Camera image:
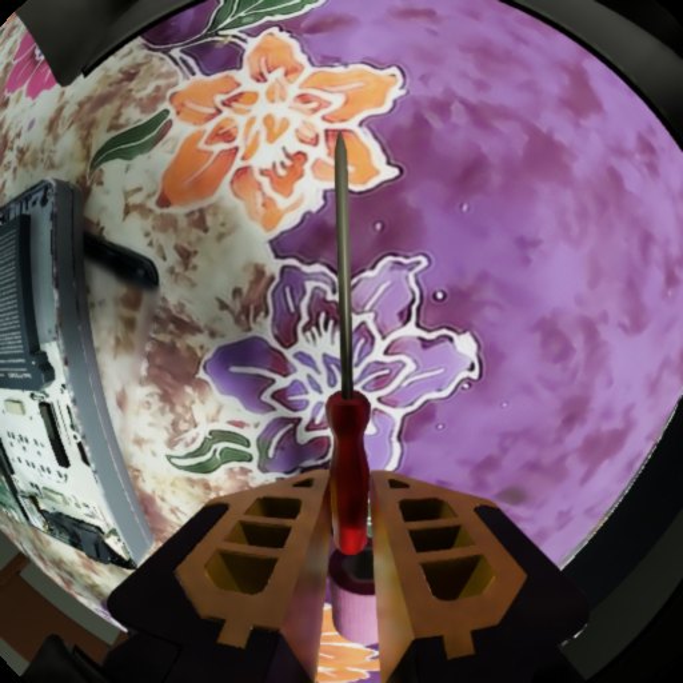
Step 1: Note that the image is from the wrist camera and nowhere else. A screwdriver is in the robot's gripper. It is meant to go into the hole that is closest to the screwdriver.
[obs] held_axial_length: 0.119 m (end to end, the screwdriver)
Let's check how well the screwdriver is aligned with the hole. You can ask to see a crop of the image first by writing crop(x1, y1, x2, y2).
crop(270, 470, 430, 630)
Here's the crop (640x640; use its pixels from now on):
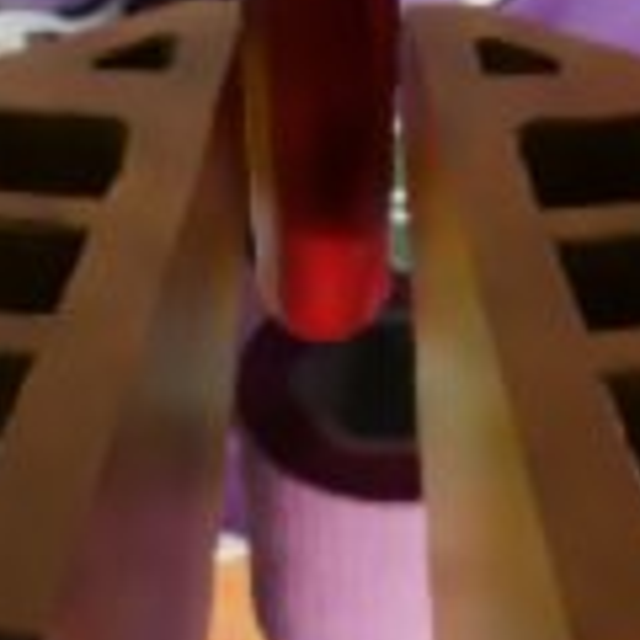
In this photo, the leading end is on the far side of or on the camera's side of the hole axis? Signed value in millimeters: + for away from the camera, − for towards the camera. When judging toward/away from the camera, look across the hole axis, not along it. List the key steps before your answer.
Leading end at (325, 310), hole at (398, 378)
Gap along the axis ≈ 6.1 mm
Pushed straight in, it lands at (325, 353)
Its miss has a component of 24.6 px away from the camera
Scale that way ≈ 8.35 px/mm
Offset = 24.6 / 8.35 = 2.9 mm
=> 2.9
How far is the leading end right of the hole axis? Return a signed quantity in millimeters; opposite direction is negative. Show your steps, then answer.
Leading end at (325, 310), hole at (398, 378)
Gap along the axis ≈ 6.1 mm
Pushed straight in, it lands at (325, 353)
Its miss has a component of 73.5 px left
Scale that way ≈ 11.67 px/mm
Offset = 73.5 / 11.67 = 6.3 mm
=> -6.3
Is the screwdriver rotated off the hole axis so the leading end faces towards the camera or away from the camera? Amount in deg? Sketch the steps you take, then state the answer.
If it were straight, the screwdriver would be seen about 42° from end-on
It's seen about 37° from end-on
Its rear end leans 42 - 37 = 5° towards the camera, so its leading end points away from the camera
=> Away, 5°
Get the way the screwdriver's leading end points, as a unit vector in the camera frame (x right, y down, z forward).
[0.03, 0.96, 0.28]
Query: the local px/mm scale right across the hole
11.8
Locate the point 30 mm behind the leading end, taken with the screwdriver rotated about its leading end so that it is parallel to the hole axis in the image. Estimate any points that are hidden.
(322, 38)
